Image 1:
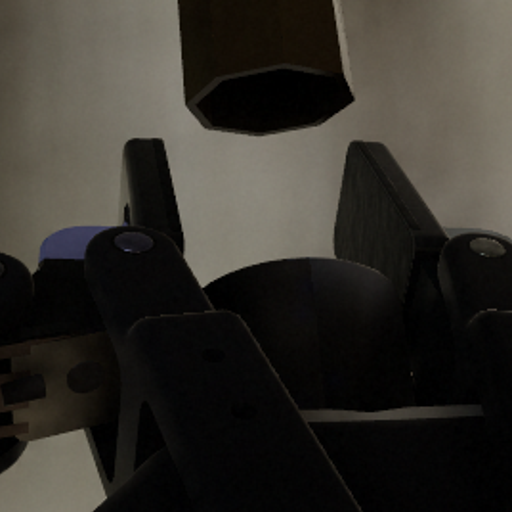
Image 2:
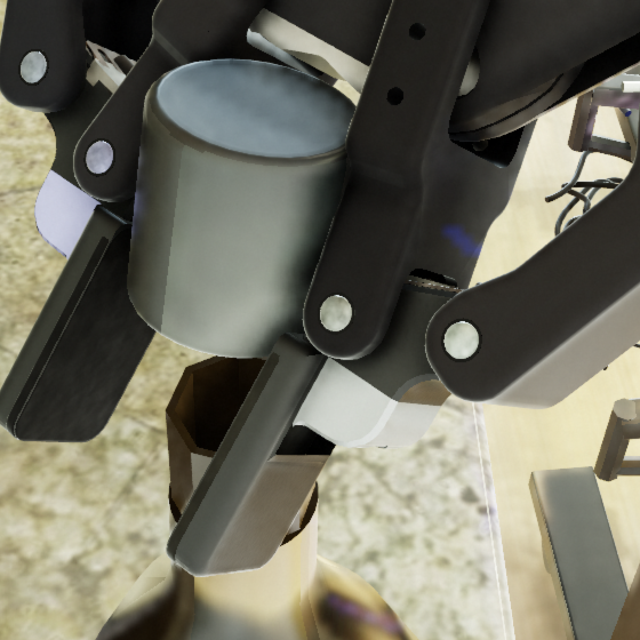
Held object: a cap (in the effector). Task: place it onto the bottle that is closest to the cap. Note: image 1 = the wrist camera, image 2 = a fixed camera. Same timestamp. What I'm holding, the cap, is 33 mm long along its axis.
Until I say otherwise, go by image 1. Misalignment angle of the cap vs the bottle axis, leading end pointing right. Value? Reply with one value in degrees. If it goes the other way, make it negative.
-0.6
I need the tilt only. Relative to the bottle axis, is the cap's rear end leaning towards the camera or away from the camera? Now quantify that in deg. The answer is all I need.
Towards, 13.9 degrees
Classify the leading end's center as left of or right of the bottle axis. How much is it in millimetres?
0 mm
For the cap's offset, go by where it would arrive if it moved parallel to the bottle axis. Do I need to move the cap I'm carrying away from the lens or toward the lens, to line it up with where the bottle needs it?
I need to move it toward the lens.
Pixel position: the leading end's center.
(290, 306)
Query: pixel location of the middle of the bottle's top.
(271, 103)
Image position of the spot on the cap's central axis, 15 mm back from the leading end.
(299, 405)
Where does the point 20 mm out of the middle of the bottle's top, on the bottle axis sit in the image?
(283, 232)
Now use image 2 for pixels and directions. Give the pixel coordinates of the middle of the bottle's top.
(243, 405)
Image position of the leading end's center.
(230, 299)
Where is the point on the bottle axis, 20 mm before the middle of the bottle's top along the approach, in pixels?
(242, 326)
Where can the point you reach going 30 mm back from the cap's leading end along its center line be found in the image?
(256, 125)
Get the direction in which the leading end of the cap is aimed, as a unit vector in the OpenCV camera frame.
[-0.21, 0.79, 0.57]
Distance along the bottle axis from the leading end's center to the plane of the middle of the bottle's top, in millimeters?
30 mm
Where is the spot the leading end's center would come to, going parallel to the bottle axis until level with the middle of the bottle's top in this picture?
(232, 421)
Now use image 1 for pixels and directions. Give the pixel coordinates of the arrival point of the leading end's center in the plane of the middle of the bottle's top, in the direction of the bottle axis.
(273, 112)
